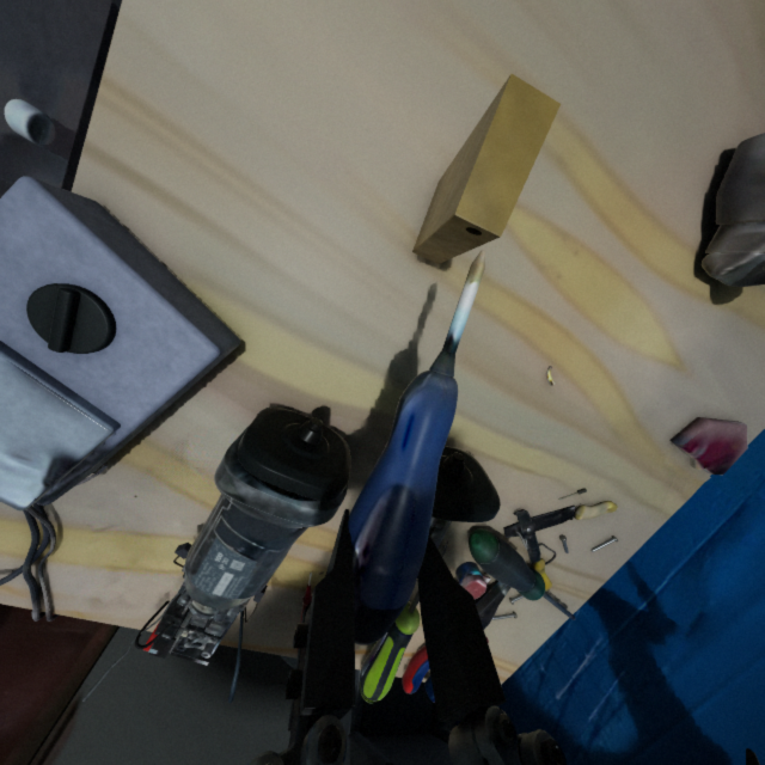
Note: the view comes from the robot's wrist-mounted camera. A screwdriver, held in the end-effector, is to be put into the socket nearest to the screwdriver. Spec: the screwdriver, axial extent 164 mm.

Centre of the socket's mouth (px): (473, 231)
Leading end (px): (483, 250)
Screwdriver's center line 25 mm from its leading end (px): (463, 314)
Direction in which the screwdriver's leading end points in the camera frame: [0.28, -0.95, -0.11]
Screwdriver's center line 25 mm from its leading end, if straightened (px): (455, 313)
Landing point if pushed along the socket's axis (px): (492, 229)
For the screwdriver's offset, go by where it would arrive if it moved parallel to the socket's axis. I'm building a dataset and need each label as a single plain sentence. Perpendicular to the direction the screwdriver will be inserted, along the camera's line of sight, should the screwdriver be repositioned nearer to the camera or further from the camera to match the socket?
It should be repositioned further from the camera.
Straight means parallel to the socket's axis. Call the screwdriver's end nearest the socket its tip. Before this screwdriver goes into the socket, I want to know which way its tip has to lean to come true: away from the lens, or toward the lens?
Toward the lens
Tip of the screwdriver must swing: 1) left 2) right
2
